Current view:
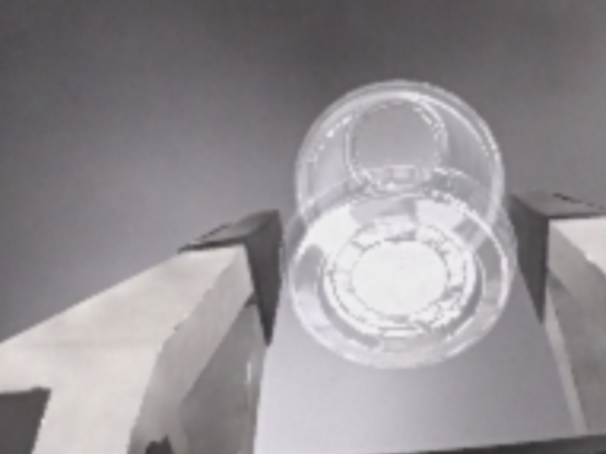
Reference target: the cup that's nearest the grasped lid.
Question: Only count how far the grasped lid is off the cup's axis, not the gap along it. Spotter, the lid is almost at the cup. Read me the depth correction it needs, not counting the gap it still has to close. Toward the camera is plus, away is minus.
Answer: +12.5 mm

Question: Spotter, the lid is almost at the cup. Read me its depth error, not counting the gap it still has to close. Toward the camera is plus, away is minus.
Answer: -12.5 mm

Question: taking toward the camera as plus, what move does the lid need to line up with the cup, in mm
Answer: +12.5 mm

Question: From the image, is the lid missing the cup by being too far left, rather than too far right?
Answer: Yes

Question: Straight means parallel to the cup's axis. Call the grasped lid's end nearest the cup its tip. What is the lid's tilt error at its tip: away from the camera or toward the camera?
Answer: The tip is off by 14° toward the camera.

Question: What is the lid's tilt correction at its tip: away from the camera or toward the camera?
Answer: The tip needs 14° away from the camera.
